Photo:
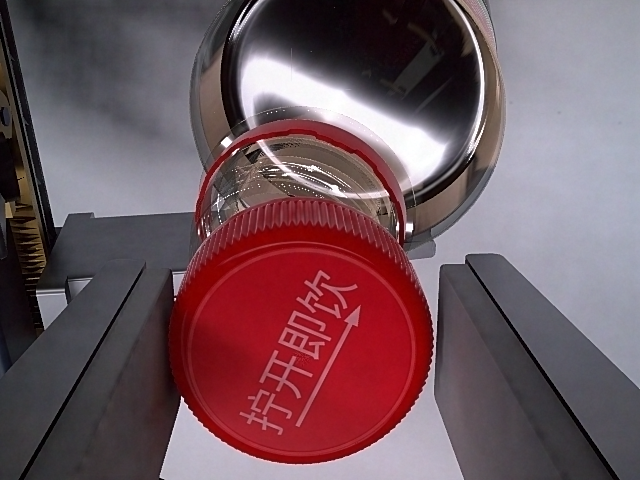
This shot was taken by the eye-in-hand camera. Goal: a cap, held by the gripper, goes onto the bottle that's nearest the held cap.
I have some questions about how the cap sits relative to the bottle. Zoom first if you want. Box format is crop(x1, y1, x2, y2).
crop(200, 100, 580, 480)
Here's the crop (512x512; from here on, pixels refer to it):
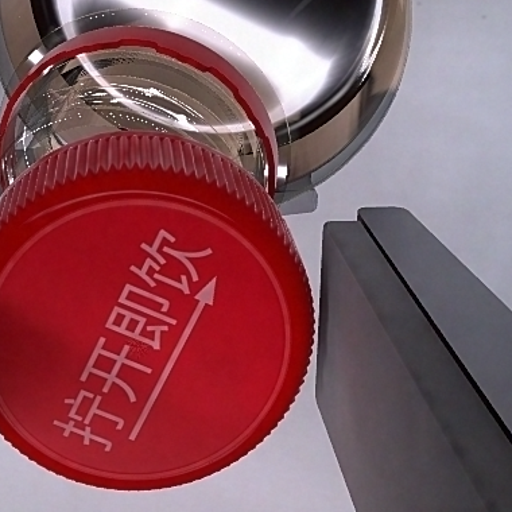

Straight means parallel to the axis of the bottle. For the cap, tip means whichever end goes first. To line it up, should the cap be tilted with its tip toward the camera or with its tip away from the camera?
Tilt it 14° with its tip toward the camera.

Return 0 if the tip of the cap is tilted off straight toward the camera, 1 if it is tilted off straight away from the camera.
1

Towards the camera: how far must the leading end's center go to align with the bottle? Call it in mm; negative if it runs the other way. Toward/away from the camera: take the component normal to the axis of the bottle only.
1.6

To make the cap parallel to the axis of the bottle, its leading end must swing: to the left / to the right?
right

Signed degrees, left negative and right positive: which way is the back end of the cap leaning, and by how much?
+7°

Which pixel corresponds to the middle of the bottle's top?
(109, 230)

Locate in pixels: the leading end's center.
(135, 284)

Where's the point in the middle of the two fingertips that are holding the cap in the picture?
(144, 314)

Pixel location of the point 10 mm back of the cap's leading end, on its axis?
(137, 331)

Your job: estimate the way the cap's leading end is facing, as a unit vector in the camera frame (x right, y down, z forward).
[-0.04, -0.30, 0.95]

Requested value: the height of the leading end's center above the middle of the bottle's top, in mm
4.5 mm

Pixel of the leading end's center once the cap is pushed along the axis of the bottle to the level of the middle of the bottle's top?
(144, 258)
